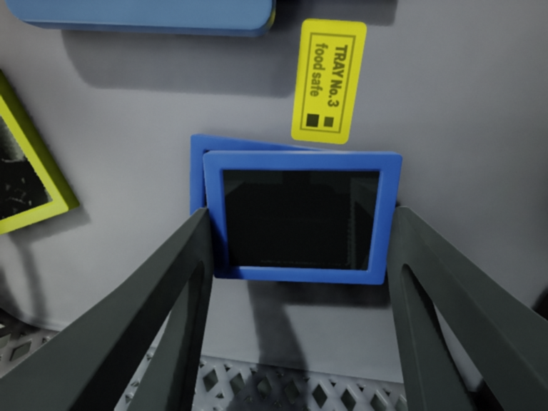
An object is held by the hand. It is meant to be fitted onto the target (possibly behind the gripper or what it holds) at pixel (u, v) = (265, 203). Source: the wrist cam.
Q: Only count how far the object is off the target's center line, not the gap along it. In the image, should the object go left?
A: Yes
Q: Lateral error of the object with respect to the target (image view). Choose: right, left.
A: Right
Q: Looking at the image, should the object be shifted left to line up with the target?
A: Yes
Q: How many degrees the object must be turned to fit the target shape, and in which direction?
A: 7° clockwise
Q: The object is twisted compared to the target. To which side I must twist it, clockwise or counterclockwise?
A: Clockwise
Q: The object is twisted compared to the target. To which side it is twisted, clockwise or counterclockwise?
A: Counterclockwise
